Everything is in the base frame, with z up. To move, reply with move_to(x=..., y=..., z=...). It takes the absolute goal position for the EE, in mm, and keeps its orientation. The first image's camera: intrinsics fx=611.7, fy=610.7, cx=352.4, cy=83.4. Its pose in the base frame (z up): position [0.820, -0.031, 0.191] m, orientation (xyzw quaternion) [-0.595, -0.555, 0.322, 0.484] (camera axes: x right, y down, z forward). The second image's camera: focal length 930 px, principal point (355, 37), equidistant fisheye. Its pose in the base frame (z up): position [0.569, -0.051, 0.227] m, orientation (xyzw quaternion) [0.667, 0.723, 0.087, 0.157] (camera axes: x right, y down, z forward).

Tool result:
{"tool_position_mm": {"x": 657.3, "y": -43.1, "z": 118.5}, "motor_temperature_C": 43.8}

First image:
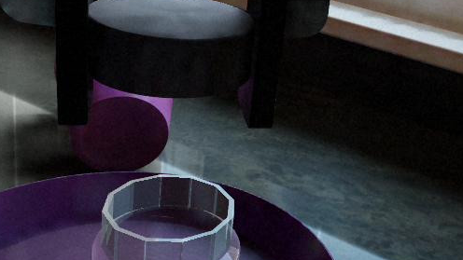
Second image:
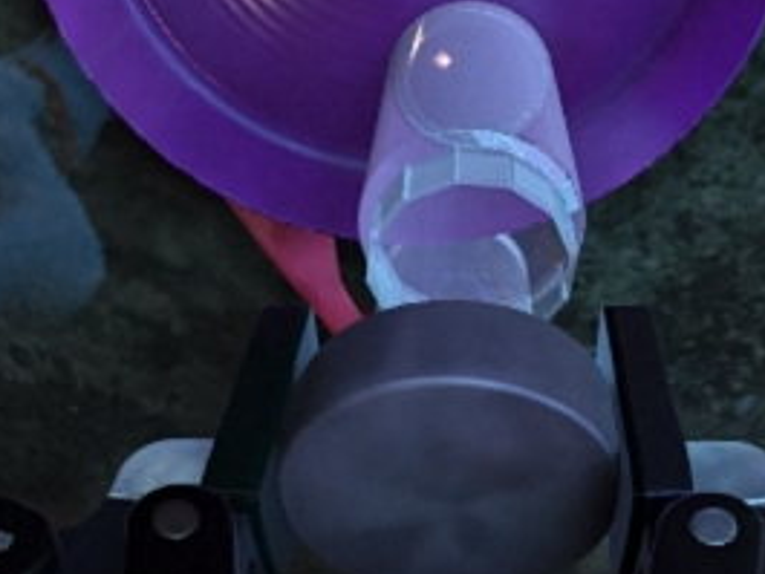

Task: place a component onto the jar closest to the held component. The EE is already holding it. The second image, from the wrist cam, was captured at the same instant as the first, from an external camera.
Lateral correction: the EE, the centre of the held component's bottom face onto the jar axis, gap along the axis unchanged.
move_to(x=659.7, y=-40.5, z=118.5)
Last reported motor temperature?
43.8 C
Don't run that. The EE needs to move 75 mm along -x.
move_to(x=582.3, y=-43.1, z=118.5)
